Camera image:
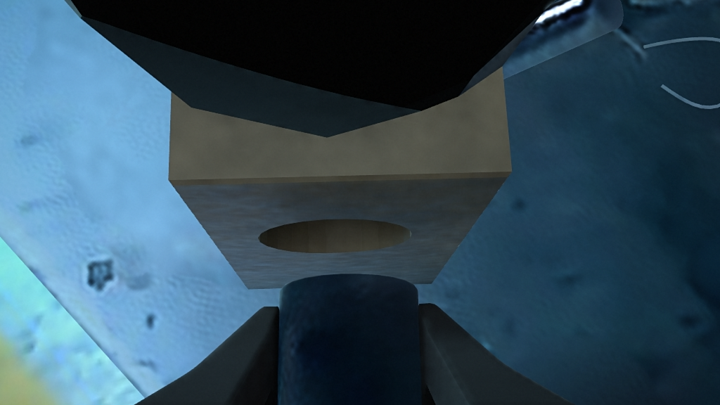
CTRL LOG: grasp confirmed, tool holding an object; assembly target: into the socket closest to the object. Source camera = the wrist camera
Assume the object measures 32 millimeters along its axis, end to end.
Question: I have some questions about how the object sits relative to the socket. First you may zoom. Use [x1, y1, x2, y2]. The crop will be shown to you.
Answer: [220, 95, 530, 405]
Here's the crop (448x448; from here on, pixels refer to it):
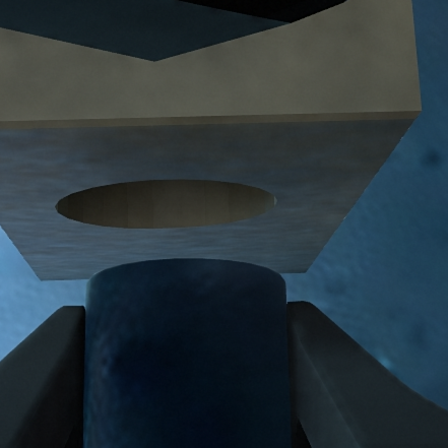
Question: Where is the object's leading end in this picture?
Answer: (186, 280)
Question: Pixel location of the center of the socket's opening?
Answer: (166, 206)
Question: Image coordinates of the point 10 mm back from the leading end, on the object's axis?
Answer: (186, 364)
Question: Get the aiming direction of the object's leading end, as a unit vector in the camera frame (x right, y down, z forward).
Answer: [-0.01, -0.94, 0.33]
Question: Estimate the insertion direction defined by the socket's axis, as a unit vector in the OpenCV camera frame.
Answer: [-0.03, -0.96, 0.26]
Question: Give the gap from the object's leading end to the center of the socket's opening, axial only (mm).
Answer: 11.0
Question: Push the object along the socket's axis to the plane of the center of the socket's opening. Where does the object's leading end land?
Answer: (183, 192)
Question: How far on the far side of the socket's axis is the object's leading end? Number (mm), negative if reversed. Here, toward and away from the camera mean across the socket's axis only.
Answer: -7.7
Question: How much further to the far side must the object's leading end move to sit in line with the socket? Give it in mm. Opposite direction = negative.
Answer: 7.7
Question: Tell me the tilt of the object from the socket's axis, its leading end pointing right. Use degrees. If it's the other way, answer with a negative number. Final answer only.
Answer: 1
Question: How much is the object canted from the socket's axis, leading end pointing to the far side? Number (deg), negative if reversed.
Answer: 4
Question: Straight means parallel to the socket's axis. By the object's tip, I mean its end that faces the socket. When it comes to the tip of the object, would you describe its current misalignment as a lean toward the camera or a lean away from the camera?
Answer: Away
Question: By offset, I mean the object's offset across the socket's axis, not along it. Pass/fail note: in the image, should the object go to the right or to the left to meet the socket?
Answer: To the left
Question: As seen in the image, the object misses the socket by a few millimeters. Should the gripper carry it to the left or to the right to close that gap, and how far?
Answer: To the left, 2.2 mm
